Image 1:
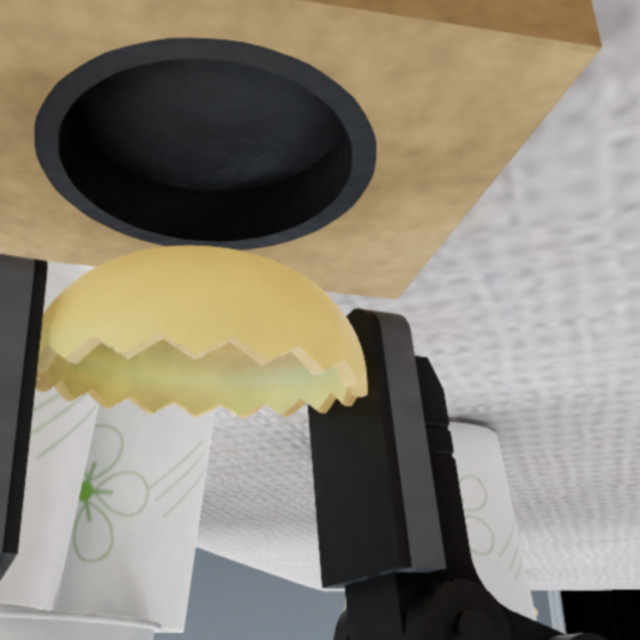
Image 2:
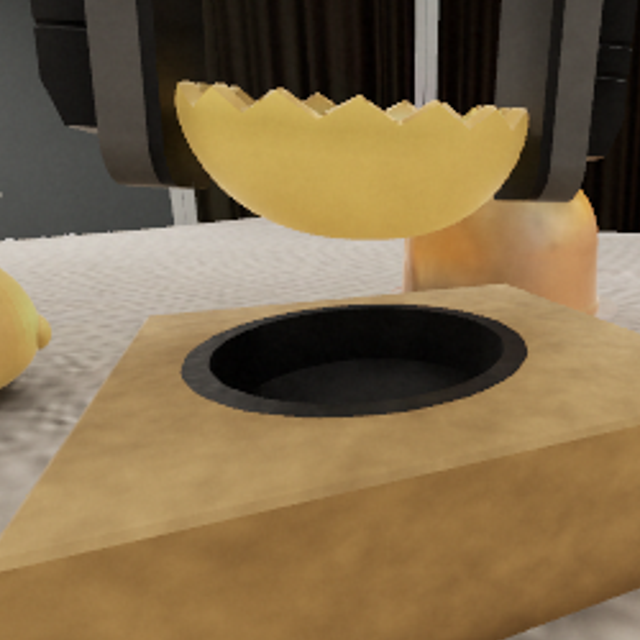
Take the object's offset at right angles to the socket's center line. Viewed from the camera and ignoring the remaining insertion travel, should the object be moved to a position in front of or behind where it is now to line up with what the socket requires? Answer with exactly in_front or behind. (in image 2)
in_front
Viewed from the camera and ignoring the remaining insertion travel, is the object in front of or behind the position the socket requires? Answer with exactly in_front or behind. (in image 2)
behind
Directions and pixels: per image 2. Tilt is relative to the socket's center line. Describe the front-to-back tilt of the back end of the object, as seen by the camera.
Leaning toward the camera
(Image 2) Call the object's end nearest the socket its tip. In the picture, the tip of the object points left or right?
left
